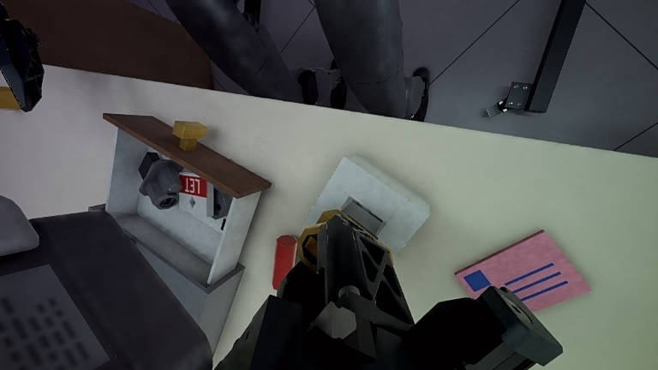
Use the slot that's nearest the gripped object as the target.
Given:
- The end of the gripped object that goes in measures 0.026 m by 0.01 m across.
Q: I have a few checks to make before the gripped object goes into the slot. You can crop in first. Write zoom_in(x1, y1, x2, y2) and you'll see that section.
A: zoom_in(220, 140, 400, 320)
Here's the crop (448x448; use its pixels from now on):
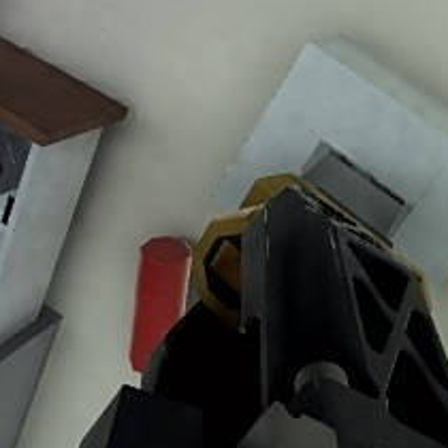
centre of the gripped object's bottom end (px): x=347, y=228
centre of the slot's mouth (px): x=352, y=192
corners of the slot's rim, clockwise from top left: x=321, y=140, x=413, y=206, x=384, y=244, x=295, y=179
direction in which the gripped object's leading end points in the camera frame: [0.47, 0.01, 0.88]
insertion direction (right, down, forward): [0.35, -0.18, 0.92]
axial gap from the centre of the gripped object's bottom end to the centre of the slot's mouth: 5.9 mm
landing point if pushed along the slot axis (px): x=352, y=221
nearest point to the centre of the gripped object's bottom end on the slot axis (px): x=347, y=199

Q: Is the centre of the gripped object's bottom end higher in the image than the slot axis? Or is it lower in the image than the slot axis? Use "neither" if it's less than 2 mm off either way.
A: lower

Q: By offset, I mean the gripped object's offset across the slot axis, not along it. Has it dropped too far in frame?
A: Yes

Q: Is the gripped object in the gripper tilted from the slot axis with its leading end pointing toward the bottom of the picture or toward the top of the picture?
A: down

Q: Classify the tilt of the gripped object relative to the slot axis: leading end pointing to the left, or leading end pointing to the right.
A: right
